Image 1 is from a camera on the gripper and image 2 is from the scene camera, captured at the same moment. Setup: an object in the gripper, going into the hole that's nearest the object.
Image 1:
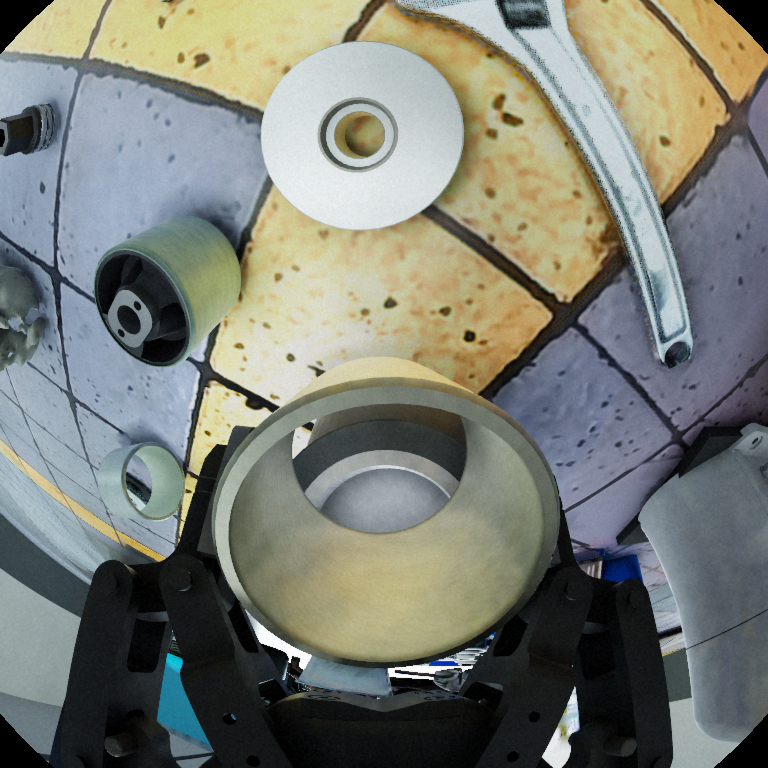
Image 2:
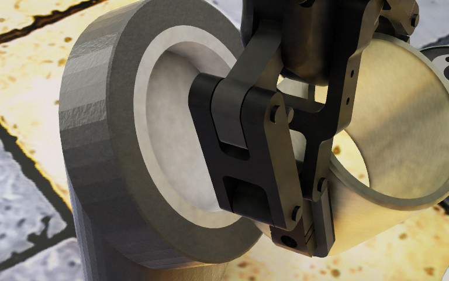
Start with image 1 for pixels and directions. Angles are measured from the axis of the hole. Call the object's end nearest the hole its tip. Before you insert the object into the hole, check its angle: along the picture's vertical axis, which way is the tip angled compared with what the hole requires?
Up
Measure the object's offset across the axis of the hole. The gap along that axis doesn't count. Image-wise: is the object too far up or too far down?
Too far up
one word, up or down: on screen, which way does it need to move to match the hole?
down
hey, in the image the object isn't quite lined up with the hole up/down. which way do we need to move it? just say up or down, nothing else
down
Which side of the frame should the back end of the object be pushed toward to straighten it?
Left
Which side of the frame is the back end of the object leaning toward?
Right
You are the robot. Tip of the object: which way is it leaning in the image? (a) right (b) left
b
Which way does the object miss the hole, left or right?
right
